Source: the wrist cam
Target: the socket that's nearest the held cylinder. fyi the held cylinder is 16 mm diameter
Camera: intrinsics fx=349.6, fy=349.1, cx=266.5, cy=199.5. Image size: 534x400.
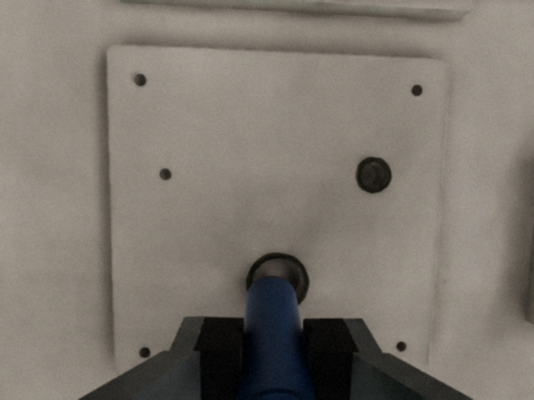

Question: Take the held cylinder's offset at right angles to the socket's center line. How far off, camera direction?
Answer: 1.2 mm too far from the camera.
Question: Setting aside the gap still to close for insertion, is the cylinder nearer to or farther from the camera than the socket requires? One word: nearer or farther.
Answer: farther
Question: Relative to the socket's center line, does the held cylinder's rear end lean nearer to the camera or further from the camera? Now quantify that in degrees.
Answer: further, 6 degrees
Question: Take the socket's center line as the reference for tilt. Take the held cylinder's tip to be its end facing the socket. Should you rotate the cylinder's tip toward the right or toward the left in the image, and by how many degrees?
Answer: Toward the left, 5°
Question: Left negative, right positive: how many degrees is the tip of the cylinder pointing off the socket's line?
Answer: 5°
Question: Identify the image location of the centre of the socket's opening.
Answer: (277, 283)
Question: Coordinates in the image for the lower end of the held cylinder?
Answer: (271, 297)
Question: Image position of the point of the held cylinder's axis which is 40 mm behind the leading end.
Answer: (275, 390)
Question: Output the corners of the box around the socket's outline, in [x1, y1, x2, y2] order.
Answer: [252, 258, 303, 309]
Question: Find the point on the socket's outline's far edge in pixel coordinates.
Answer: (284, 308)
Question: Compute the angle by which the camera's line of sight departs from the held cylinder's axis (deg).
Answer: 28 degrees
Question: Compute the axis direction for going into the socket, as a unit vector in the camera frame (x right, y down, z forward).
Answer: [-0.08, -0.10, 0.99]
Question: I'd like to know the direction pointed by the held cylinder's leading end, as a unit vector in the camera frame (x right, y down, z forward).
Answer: [-0.01, -0.22, 0.98]
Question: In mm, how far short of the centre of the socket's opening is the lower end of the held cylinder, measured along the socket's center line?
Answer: 6.9 mm
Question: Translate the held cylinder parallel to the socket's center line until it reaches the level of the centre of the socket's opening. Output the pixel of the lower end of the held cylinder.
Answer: (269, 290)
